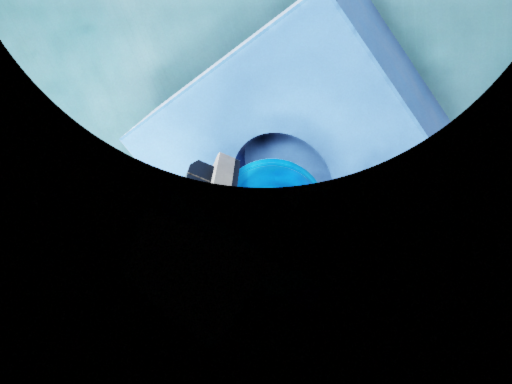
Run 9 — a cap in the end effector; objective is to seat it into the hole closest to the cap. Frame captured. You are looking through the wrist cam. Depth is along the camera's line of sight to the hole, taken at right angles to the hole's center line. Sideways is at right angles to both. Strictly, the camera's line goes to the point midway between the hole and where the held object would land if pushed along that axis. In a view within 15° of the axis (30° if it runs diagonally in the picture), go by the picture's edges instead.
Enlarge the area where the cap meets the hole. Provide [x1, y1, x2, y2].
[160, 80, 370, 290]
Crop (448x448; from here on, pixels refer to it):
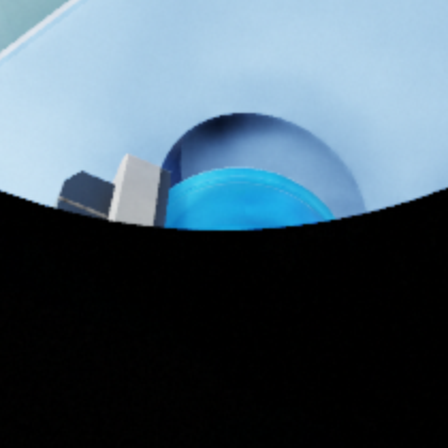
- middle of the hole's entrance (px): (259, 213)
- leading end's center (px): (239, 264)
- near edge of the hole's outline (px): (308, 130)
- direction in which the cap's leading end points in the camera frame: [0.02, -0.48, 0.88]
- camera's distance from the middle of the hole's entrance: 19.3 cm
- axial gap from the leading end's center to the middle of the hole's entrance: 10.4 mm
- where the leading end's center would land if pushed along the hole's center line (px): (259, 230)
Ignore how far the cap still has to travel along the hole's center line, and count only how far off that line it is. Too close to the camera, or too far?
Too far.
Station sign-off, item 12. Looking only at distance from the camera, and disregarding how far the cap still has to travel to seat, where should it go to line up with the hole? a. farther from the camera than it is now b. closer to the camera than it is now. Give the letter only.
b
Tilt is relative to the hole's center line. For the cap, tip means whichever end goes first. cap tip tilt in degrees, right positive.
-15
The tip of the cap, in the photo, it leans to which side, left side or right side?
left
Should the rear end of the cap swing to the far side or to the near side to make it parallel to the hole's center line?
far side
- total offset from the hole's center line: 2.9 mm
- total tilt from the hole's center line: 18°
